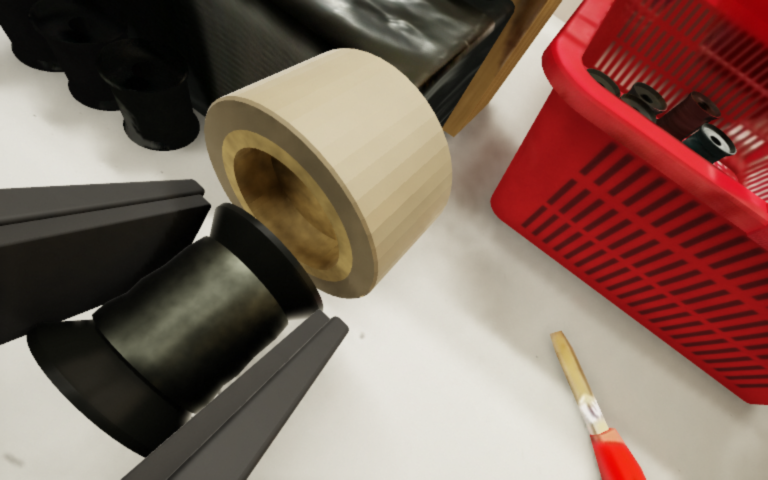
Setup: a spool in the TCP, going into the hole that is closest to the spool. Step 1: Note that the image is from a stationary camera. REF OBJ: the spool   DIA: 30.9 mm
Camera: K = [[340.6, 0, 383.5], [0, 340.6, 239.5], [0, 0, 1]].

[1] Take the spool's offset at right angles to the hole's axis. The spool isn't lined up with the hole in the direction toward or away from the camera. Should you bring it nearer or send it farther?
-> Nearer
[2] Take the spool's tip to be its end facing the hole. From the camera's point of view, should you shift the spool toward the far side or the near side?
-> The near side
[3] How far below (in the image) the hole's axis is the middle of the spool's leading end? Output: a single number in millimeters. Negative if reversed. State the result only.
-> 6.3
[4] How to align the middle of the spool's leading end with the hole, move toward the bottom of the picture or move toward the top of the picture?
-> up
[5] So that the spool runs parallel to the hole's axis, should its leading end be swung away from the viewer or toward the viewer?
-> away
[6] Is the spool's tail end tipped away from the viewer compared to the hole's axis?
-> yes
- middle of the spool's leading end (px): [270, 262]
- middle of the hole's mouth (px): [284, 214]
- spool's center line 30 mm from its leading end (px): [134, 375]
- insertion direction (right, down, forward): [0.59, -0.60, 0.54]
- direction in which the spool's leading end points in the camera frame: [0.61, -0.61, 0.50]
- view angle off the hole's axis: 67°
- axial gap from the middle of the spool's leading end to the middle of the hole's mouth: 8.6 mm
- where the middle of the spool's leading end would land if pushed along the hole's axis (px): [299, 239]
